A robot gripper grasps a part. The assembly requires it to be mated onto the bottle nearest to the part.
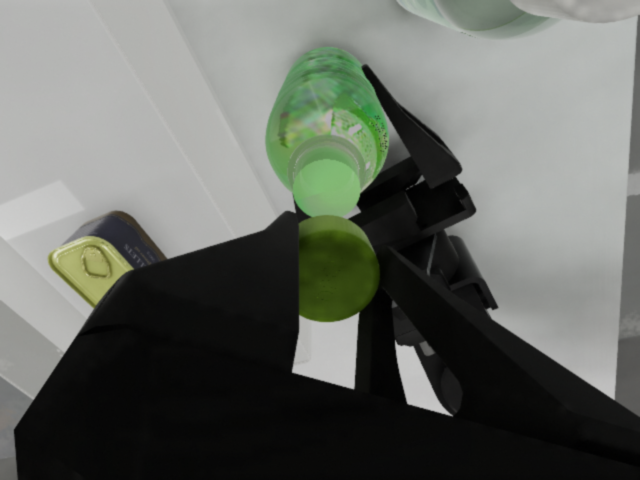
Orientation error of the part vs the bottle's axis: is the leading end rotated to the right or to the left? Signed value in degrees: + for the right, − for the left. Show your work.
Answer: Leading end at (325, 260)
10 mm back along its center line: (328, 274)
If it were straight, that would be at (325, 281)
The difference has a component of 3.2 px to the right
At about 3.4 px/mm, that's 3.2 / 3.4 = 0.9 mm
Its tail end leans asin(0.9 / 10) = 5° that way, so its leading end points to the left
Answer: -5

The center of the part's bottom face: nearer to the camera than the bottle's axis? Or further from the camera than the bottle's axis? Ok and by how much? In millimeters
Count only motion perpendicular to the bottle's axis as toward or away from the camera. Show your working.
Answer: Leading end at (325, 260), bottle at (326, 191)
Gap along the axis ≈ 32.9 mm
Pushed straight on, it lands at (326, 208)
Its miss has a component of 17.2 px further from the camera
Scale that way ≈ 2.3 px/mm
Offset = 17.2 / 2.3 = 7.5 mm
Answer: 7.5 mm further

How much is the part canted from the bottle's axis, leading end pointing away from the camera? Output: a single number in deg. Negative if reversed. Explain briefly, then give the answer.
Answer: Leading end at (325, 260)
10 mm back along its center line: (328, 274)
If it were straight, that would be at (325, 281)
The difference has a component of 5.7 px nearer to the camera
At about 2.59 px/mm, that's 5.7 / 2.59 = 2.2 mm
Its tail end leans asin(2.2 / 10) = 13° that way, so its leading end points further from the camera
Answer: +13
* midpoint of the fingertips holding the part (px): (331, 245)
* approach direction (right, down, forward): [0.02, -0.57, 0.82]
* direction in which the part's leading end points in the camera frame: [-0.07, -0.38, 0.92]
